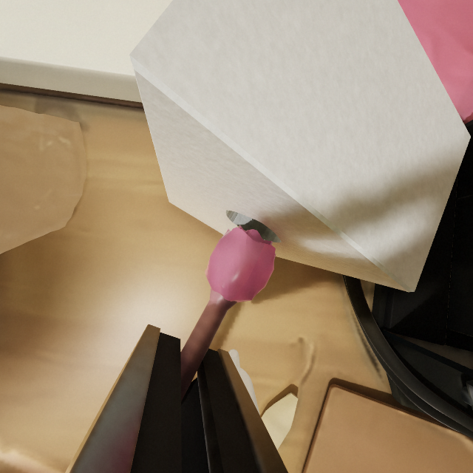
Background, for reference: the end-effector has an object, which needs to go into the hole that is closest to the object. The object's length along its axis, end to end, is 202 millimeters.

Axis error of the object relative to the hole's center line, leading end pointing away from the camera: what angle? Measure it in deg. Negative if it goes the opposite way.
-1
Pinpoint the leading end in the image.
(255, 234)
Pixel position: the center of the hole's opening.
(251, 227)
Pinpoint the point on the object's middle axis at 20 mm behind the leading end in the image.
(227, 287)
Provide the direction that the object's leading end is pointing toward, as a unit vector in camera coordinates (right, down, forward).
[0.47, -0.87, 0.13]
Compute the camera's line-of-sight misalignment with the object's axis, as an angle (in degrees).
79°
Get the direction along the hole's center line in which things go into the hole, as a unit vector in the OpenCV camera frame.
[0.48, -0.87, 0.14]
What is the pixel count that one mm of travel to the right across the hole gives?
2.9
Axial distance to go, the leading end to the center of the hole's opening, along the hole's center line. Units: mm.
1 mm
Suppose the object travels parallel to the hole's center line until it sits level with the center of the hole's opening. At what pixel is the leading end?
(257, 231)
